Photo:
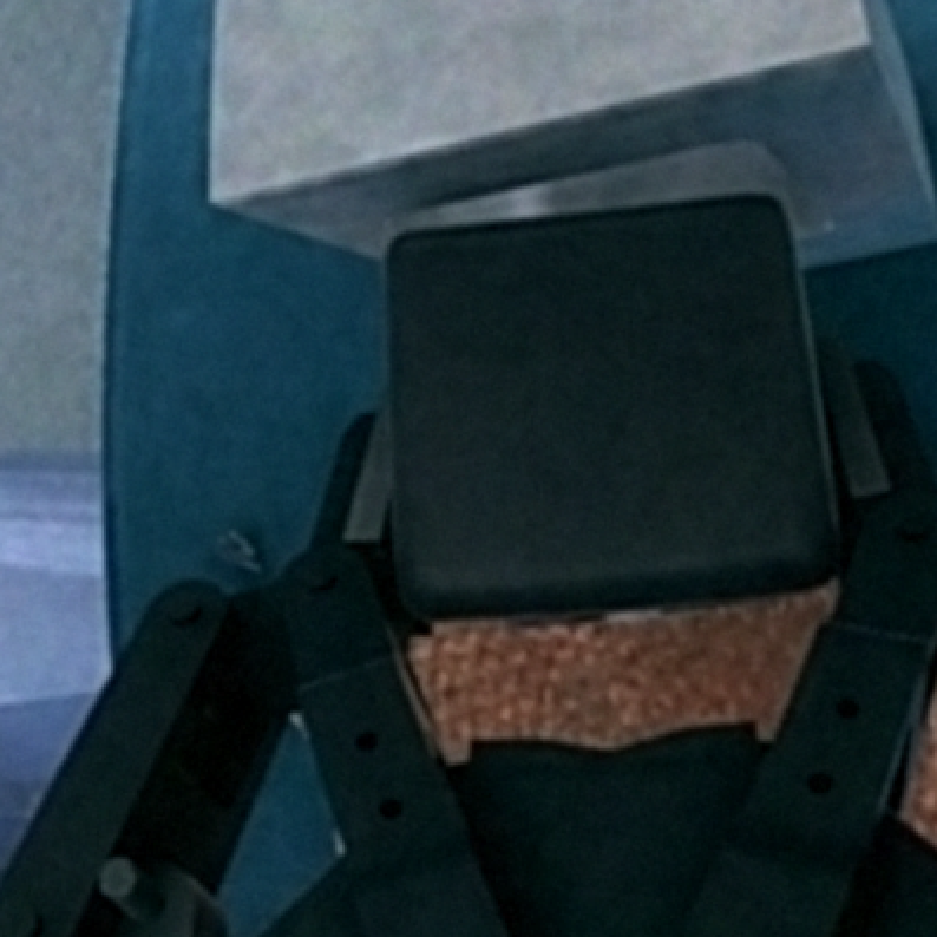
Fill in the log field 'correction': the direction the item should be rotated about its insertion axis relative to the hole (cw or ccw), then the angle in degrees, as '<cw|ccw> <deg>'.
ccw 16
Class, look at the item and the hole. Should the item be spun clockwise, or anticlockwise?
anticlockwise
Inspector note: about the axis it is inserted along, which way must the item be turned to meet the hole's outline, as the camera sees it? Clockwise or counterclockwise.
counterclockwise
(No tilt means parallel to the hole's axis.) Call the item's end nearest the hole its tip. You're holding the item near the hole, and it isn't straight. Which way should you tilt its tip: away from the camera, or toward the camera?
toward
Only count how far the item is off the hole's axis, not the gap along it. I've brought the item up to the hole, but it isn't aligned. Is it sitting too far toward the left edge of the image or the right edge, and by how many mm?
The left edge, 5.4 mm
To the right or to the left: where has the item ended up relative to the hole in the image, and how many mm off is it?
To the left, 5.4 mm
